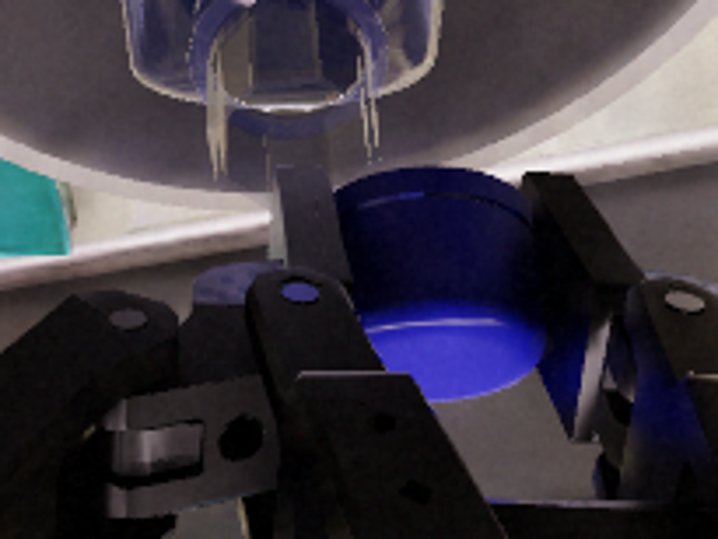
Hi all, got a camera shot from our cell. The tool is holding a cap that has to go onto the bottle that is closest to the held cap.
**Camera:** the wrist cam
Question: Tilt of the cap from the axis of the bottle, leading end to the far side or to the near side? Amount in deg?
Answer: 17° to the near side
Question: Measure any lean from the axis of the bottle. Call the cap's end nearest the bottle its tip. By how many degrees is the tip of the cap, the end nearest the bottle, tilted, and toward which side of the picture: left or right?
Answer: 4° to the right
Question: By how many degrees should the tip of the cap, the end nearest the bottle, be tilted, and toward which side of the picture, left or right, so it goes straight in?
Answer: 4° to the left
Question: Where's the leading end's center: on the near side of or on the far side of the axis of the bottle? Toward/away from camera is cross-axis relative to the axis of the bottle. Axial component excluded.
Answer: far side
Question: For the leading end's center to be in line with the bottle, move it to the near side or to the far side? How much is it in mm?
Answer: 11.0 mm to the near side
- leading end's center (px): x=420, y=223
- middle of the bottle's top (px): x=294, y=145
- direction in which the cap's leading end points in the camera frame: [0.01, -0.84, 0.54]
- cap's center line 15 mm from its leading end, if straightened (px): x=434, y=299
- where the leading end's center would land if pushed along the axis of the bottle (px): x=414, y=187
